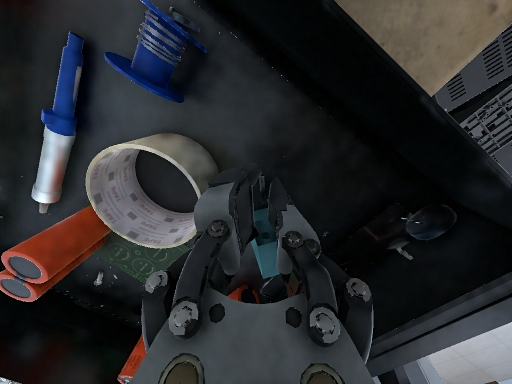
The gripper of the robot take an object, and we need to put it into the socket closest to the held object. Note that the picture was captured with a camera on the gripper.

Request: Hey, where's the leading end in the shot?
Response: (264, 202)
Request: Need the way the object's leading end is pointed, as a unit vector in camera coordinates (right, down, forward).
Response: [0.11, 0.93, 0.34]
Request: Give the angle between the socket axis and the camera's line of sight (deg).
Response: 51.8°
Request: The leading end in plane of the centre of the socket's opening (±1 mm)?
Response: No
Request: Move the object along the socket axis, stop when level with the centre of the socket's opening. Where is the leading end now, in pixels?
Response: (268, 234)
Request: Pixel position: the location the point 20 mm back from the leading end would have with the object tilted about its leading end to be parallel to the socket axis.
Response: (261, 177)
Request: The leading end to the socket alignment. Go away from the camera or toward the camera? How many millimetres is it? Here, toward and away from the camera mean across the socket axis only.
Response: Toward, 0.5 mm
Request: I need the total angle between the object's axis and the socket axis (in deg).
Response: 4.6°
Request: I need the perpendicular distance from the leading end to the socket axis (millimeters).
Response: 2.4 mm
